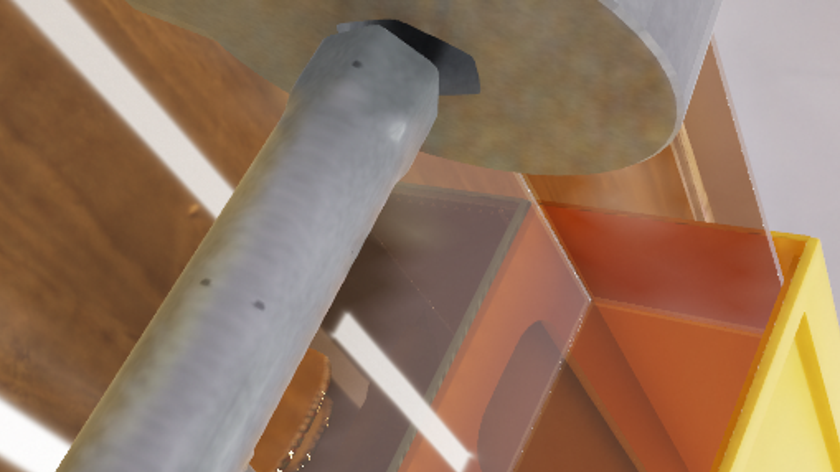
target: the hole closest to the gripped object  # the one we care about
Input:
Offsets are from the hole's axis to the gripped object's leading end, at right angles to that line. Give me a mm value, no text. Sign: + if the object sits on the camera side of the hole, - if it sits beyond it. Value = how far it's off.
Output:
9.9
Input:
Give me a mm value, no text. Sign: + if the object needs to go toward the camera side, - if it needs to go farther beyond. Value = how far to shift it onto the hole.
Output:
-9.9
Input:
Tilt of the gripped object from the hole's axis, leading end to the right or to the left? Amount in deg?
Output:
6.8 degrees right
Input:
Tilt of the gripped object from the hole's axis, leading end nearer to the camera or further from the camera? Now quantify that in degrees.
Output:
20.5 degrees further
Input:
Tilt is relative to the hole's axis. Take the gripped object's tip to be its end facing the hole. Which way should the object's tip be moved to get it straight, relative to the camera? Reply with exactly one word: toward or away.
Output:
toward
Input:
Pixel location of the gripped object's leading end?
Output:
(381, 78)
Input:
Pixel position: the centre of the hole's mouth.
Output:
(409, 59)
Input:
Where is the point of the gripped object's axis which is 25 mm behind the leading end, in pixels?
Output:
(292, 228)
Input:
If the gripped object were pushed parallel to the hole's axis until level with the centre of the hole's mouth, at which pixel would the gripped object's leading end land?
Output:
(402, 22)
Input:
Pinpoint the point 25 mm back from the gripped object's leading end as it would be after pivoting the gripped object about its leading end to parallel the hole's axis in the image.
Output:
(308, 266)
